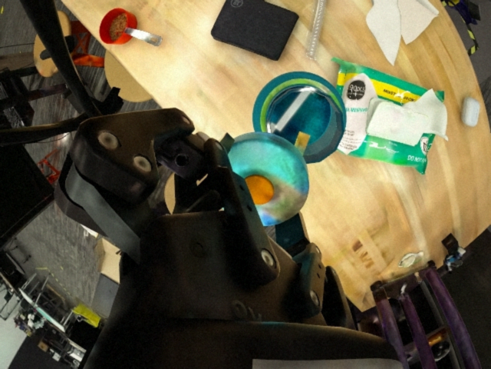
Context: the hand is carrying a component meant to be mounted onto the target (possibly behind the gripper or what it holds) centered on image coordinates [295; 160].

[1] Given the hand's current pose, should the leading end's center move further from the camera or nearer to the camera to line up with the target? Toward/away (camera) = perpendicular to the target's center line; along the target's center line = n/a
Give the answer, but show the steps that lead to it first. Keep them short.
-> Leading end at [260, 176], target at [295, 160]
Gap along the axis ≈ 17.2 mm
Pushed straight on, it lands at [261, 167]
Its miss has a component of 5.9 px further from the camera
Scale that way ≈ 1.17 px/mm
Offset = 5.9 / 1.17 = 5.0 mm
Final answer: nearer
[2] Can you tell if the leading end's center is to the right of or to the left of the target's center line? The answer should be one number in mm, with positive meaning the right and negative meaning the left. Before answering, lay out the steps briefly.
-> Leading end at [260, 176], target at [295, 160]
Gap along the axis ≈ 17.2 mm
Pushed straight on, it lands at [261, 167]
Its miss has a component of 34.4 px to the left
Scale that way ≈ 1.25 px/mm
Offset = 34.4 / 1.25 = 27.5 mm
Final answer: -27.5
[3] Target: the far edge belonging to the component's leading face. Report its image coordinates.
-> [264, 214]
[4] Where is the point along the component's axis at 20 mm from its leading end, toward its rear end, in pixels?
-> [257, 191]
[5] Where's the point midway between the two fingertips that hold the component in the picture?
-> [256, 181]
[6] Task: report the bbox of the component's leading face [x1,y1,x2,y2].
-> [215, 131, 308, 213]
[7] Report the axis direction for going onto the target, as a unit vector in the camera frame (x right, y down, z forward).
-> [0.12, -0.45, 0.88]
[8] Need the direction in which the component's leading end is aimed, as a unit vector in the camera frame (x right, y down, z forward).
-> [0.18, -0.51, 0.84]
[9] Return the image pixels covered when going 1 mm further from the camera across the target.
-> 1.2
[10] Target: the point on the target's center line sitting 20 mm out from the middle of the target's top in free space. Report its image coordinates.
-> [298, 170]
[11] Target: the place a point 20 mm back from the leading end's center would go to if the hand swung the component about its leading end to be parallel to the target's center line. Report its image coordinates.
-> [258, 189]
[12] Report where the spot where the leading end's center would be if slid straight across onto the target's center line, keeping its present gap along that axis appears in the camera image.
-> [298, 168]
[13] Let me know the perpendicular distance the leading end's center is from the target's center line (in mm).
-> 27.9 mm
